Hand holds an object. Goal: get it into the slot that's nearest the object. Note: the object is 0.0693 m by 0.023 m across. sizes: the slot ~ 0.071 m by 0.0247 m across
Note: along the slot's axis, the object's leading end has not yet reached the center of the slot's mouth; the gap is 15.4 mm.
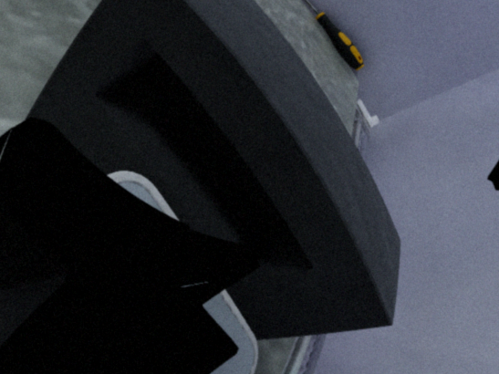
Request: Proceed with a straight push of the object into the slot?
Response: No. Swing the object's rear end 7° to the near side, pivoting on its leading end. Roll it 10° counterclockwise, as seen from its rear end. Shift the object 1.03 cm left and 1.74 cm to the near side. Then slide it straight in.

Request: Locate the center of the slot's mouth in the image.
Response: (205, 175)

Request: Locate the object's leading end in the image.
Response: (182, 270)

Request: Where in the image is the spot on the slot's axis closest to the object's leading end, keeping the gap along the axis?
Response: (176, 208)

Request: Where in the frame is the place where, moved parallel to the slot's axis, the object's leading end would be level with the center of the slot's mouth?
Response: (207, 235)
